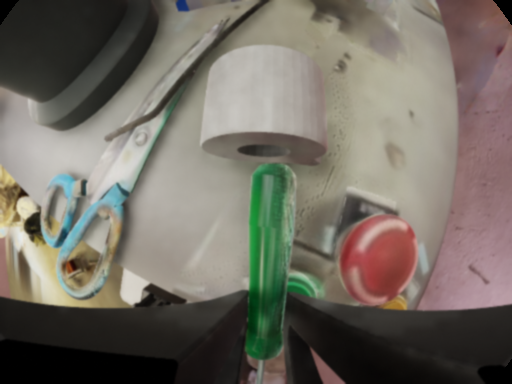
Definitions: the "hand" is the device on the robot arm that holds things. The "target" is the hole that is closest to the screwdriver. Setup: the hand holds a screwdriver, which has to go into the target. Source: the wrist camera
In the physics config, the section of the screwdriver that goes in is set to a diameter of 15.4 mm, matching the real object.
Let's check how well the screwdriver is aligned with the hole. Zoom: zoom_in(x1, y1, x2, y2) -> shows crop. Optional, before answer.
zoom_in(120, 100, 370, 350)
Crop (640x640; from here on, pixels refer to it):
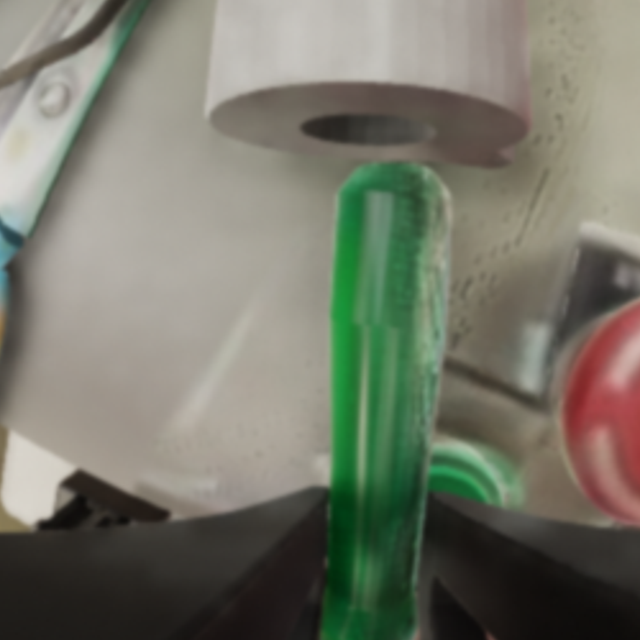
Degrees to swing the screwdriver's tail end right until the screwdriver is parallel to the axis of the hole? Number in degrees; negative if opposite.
0
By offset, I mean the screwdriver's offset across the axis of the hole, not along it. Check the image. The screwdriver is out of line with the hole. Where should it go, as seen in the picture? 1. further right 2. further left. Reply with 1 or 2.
2
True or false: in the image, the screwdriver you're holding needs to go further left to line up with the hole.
True
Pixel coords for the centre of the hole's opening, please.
(368, 131)
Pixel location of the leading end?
(395, 165)
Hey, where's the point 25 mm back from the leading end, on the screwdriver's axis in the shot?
(386, 354)
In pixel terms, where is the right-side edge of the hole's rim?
(436, 134)
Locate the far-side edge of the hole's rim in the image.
(369, 145)
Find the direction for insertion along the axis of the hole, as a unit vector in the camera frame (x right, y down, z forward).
[0.04, -1.00, 0.04]
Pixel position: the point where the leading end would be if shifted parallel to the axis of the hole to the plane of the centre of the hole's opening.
(396, 130)
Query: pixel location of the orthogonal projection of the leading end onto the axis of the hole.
(366, 165)
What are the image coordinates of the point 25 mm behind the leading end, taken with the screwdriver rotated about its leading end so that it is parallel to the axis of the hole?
(387, 354)
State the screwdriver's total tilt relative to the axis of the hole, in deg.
0
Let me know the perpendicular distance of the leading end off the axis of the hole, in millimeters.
3.9
